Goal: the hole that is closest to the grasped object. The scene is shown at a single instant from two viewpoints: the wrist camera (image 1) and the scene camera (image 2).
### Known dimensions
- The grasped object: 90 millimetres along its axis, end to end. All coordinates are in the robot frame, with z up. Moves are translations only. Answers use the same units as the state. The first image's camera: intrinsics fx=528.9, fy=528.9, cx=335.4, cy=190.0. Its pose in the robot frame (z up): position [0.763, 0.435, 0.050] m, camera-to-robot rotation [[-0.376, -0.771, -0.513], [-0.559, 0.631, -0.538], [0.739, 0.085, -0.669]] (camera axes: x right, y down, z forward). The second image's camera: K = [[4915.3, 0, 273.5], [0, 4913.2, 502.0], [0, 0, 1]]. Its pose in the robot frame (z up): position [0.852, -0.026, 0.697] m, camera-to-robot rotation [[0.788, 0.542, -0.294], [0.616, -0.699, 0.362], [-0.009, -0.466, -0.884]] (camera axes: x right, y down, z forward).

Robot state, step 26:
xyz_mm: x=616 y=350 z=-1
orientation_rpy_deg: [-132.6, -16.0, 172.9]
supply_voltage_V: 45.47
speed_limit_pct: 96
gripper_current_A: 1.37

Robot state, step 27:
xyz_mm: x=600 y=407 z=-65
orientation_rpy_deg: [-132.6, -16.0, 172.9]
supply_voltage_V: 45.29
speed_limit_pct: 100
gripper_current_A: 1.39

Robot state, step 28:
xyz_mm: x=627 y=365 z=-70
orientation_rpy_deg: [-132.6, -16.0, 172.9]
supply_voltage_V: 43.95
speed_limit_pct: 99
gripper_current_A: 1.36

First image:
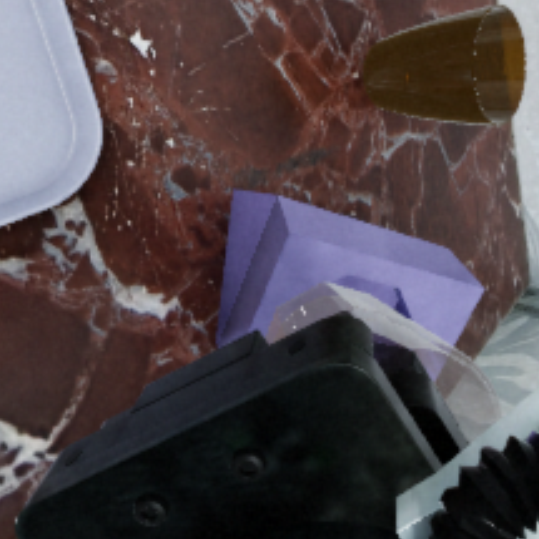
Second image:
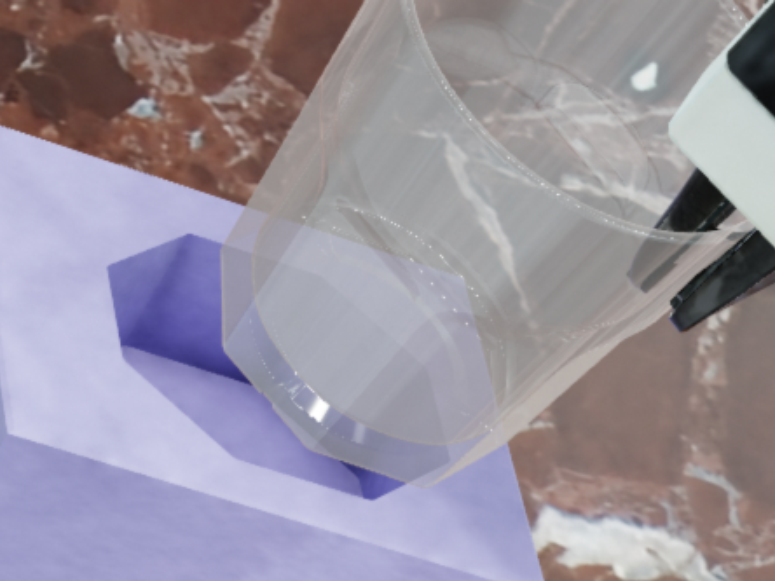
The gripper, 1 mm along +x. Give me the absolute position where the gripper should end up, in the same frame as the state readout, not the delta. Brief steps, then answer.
Now at x=627 y=365 z=-70
Move by x=1 y=0 z=0
x: 627 + 1 = 628
y: 365 + 0 = 365
z: -70 + 0 = -70
Answer: x=628 y=365 z=-70
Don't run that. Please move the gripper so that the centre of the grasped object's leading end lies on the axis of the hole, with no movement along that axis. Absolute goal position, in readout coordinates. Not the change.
x=618 y=358 z=-63
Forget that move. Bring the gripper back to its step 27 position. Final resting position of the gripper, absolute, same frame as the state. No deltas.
x=600 y=407 z=-65
